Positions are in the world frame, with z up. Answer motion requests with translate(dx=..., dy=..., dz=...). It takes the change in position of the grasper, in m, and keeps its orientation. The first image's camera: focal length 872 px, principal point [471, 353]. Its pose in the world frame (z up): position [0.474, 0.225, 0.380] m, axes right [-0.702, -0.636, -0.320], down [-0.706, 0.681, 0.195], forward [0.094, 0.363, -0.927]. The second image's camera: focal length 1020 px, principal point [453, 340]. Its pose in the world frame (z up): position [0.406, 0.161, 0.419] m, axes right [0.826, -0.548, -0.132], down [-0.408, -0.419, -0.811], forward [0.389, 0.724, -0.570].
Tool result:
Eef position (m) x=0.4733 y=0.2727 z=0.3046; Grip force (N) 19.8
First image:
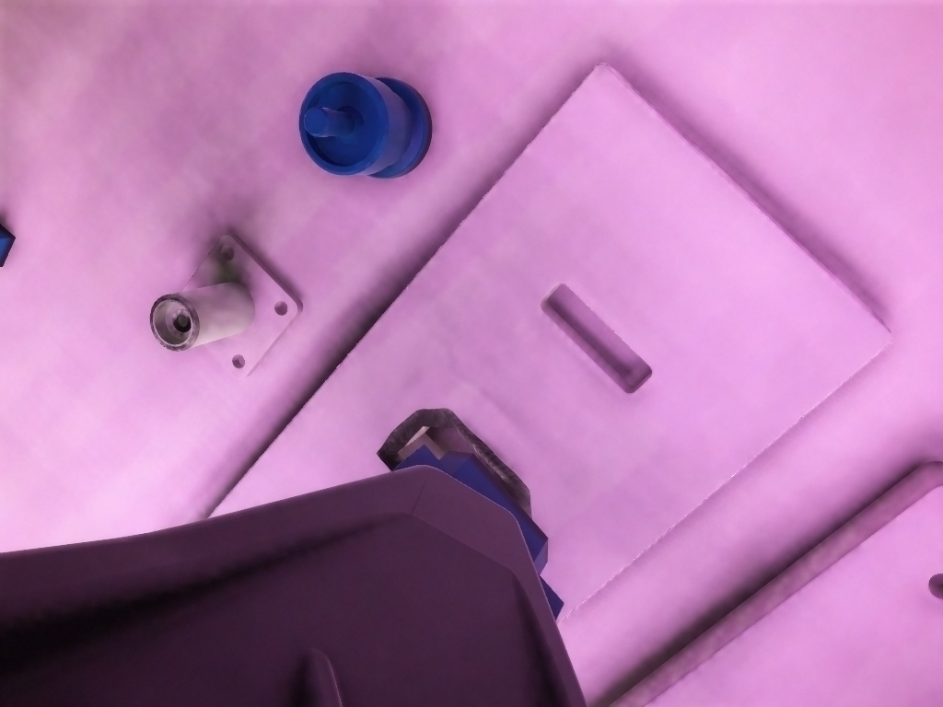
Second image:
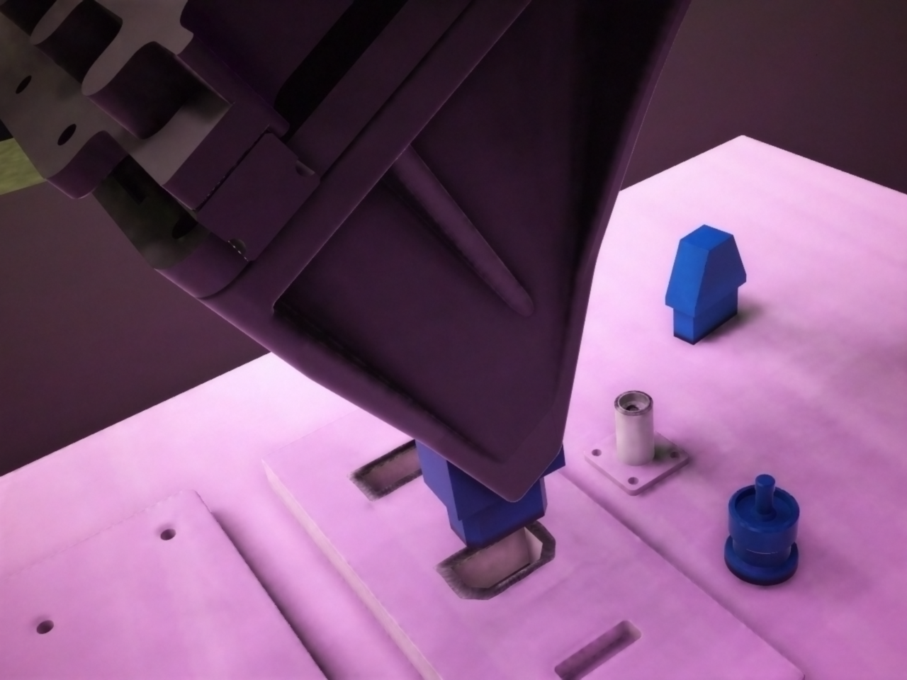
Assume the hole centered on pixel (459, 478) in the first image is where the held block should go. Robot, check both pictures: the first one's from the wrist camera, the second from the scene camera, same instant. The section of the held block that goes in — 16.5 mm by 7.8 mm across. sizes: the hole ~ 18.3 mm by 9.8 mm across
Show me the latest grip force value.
19.8 N
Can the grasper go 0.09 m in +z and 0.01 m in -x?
translate(dx=-0.0100, dy=0.0000, dz=0.0900)
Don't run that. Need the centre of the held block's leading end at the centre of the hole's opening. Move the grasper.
translate(dx=0.0051, dy=0.0115, dz=-0.0234)
